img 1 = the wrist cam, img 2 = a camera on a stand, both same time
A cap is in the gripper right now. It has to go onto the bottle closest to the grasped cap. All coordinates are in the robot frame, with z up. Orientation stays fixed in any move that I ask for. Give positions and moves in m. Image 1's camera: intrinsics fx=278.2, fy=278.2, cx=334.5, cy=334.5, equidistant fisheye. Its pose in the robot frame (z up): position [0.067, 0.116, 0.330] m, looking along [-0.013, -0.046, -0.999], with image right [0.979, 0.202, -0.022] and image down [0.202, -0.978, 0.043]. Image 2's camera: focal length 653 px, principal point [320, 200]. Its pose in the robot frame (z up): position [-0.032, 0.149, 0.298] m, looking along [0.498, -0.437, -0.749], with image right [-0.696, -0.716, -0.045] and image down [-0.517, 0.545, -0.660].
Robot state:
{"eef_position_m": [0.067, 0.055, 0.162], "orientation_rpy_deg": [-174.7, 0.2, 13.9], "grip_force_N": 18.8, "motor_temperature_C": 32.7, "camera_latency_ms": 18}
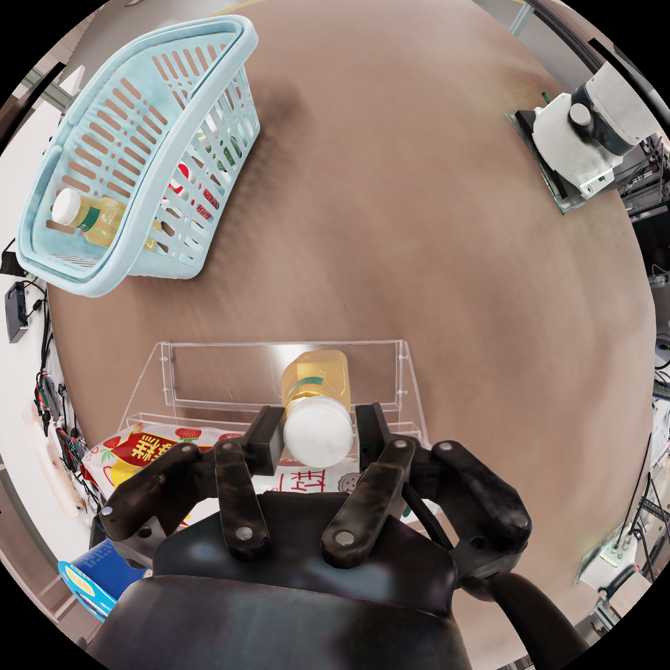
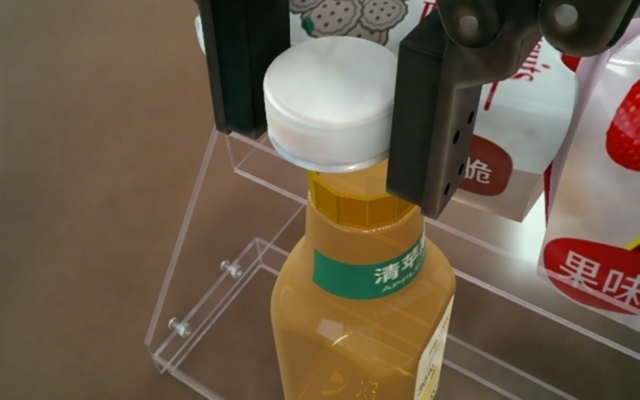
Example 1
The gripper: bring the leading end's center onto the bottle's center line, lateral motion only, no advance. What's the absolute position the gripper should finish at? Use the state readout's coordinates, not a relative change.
[0.058, 0.053, 0.162]

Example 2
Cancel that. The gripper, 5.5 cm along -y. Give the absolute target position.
[0.067, 0.000, 0.162]
